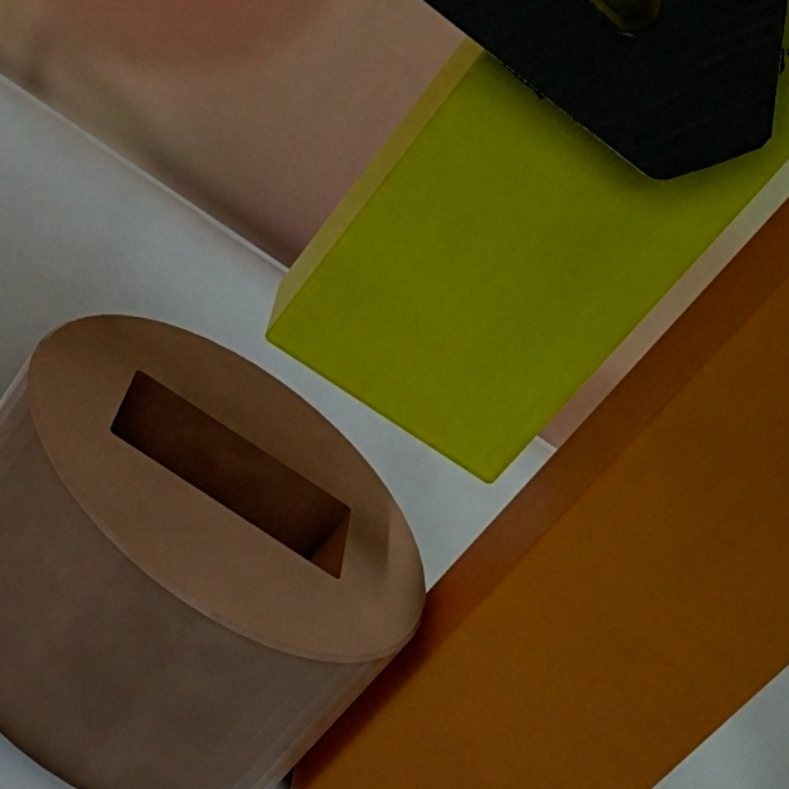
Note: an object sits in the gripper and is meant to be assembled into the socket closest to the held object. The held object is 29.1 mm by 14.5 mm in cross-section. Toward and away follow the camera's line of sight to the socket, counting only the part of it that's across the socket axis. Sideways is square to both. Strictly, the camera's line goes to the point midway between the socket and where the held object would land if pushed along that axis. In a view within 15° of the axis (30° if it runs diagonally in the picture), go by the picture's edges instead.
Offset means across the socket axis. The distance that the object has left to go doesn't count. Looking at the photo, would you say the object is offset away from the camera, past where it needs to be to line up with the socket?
Yes
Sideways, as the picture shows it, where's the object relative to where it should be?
Too far right
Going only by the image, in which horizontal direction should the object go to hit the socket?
Leftward
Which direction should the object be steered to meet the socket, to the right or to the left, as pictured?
It should be steered to the left.
